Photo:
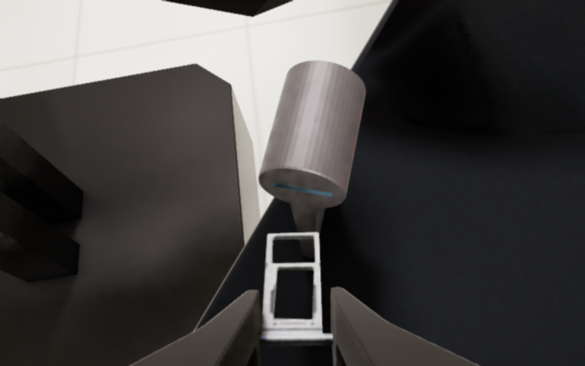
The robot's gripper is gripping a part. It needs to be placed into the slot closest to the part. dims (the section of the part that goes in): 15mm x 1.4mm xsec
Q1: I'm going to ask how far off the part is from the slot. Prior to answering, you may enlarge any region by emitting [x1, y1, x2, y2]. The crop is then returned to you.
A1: [140, 116, 390, 366]
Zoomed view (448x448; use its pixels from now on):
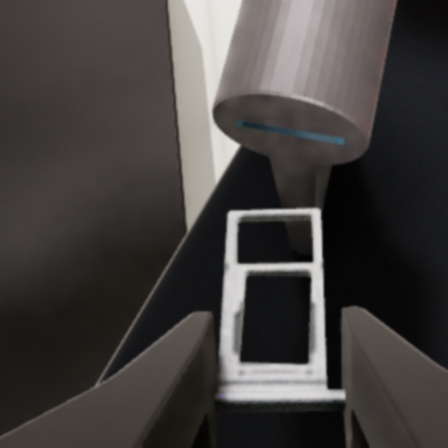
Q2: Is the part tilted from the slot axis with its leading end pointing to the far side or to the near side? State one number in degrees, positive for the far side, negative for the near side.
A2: 18
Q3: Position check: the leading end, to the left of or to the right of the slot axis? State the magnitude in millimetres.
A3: right, 0.5 mm
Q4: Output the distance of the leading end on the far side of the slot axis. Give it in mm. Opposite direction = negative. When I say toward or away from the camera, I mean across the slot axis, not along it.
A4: -0.5
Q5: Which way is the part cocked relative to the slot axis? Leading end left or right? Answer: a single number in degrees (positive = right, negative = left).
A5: -11
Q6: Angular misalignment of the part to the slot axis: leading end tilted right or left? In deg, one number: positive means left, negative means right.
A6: 11
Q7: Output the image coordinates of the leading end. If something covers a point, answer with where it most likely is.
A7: (274, 210)
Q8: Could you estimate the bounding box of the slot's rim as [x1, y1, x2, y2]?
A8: [241, 120, 336, 143]
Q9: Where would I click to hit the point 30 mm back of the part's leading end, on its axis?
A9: (274, 389)
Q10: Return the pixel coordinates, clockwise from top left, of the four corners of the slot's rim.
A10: (241, 120), (336, 137), (336, 143), (243, 126)
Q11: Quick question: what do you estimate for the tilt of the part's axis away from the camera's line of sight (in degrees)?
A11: 54°
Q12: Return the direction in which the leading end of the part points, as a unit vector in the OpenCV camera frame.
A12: [0.00, -0.75, 0.66]
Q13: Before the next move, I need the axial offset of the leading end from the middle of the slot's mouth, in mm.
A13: 14.0 mm
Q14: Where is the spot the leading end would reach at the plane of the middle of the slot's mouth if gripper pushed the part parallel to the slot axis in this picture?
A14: (292, 131)
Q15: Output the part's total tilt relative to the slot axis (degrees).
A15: 21°
